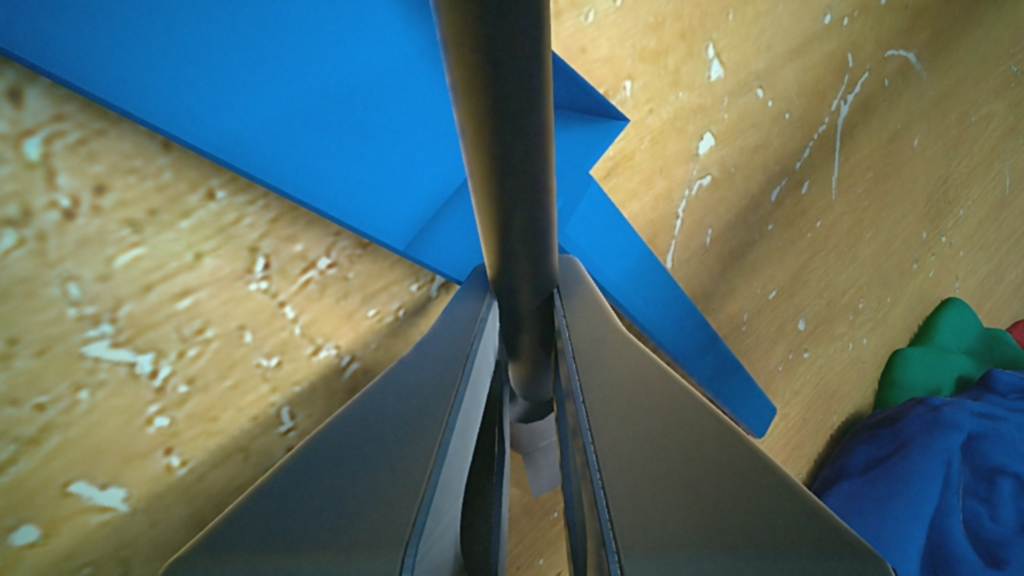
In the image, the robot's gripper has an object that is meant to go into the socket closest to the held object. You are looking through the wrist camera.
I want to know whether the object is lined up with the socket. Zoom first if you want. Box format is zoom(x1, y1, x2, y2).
zoom(420, 230, 670, 480)
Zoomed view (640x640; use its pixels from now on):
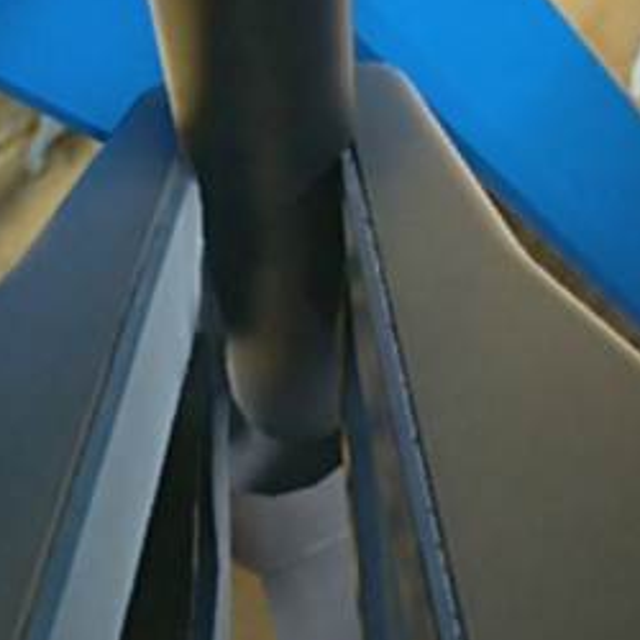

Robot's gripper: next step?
Swing the object's rear end 17 degrees away from the camera, pivoting on its leading end. Move the object 3 mm left and 2 mm toward the camera. Then guide it straight in.

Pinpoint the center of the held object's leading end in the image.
(298, 384)

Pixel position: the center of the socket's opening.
(275, 421)

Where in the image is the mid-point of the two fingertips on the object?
(273, 151)

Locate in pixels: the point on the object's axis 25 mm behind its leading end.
(282, 252)

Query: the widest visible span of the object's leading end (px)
129

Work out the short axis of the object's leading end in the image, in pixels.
120

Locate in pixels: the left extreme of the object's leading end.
(233, 397)

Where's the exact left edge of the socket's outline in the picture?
(188, 439)

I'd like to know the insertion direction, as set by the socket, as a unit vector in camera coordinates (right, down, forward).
[0.15, 0.71, 0.69]

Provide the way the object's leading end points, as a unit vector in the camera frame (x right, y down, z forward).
[0.08, 0.50, 0.86]

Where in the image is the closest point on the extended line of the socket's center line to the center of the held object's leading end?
(272, 407)

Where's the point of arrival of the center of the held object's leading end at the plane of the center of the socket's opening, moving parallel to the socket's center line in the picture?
(301, 399)

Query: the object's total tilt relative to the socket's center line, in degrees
17
